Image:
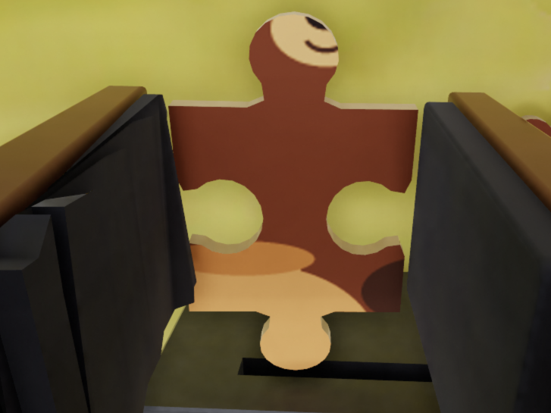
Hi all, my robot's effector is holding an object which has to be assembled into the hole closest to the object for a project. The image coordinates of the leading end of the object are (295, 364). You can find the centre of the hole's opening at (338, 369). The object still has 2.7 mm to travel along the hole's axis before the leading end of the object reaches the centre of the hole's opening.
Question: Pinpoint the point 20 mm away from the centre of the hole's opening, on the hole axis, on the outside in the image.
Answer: (340, 255)
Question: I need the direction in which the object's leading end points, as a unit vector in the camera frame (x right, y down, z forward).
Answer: [-0.02, 0.91, 0.42]
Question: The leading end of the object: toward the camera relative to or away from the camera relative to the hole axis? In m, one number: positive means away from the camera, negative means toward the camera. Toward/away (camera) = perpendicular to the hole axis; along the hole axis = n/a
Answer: -0.0018
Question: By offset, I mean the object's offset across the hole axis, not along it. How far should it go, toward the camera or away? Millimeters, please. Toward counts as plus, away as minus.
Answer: -1.8 mm
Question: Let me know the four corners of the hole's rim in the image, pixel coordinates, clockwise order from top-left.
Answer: (242, 357), (437, 364), (440, 382), (237, 374)
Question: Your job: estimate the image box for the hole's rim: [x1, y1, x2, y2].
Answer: [237, 357, 440, 382]
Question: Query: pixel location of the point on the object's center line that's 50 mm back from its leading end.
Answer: (294, 12)
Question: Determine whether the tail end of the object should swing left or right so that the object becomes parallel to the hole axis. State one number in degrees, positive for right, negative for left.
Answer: -1
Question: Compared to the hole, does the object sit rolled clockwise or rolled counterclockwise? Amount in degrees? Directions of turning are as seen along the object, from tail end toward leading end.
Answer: counterclockwise, 4 degrees
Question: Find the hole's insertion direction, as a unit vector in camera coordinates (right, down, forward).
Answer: [-0.01, 0.92, 0.39]
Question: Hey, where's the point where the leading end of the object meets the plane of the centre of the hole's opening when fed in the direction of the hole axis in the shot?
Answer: (296, 378)
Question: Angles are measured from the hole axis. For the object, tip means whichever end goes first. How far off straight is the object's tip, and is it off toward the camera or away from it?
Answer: 2°, away from the camera
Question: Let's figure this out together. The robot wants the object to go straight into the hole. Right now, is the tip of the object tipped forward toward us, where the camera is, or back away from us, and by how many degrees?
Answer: Back away from us, 2 degrees.
